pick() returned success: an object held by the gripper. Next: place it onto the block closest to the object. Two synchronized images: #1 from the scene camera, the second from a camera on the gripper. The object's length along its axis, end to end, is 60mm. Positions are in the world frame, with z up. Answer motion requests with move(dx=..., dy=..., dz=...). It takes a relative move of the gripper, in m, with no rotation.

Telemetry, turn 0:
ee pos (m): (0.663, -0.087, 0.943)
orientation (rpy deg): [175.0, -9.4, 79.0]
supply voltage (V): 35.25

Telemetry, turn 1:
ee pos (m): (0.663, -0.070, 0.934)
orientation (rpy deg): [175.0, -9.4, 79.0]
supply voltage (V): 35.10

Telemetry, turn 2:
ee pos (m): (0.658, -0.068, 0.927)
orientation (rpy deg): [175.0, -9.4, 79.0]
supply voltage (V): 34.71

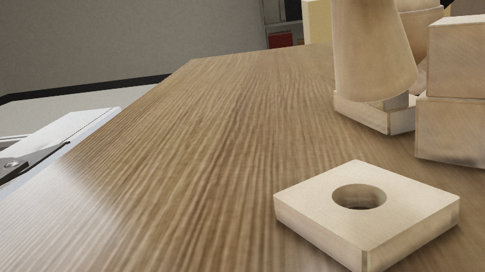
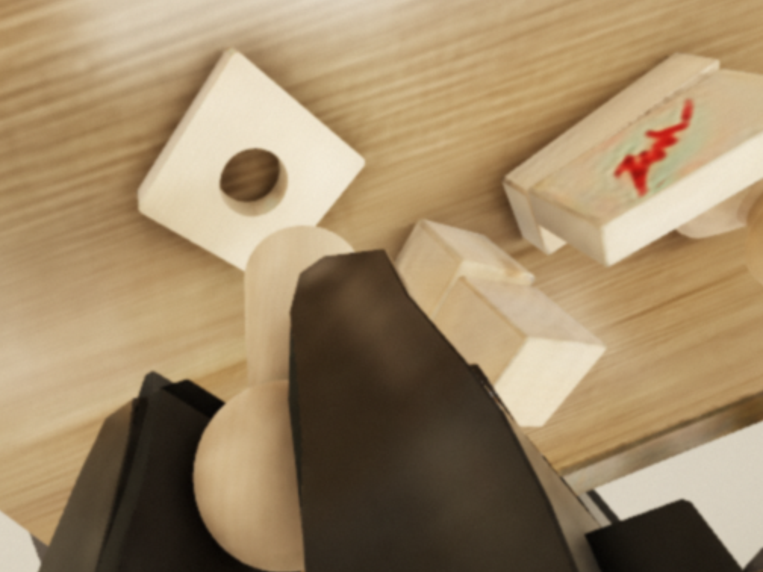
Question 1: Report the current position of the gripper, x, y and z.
(0.658, -0.068, 0.927)
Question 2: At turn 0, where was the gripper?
(0.663, -0.087, 0.943)
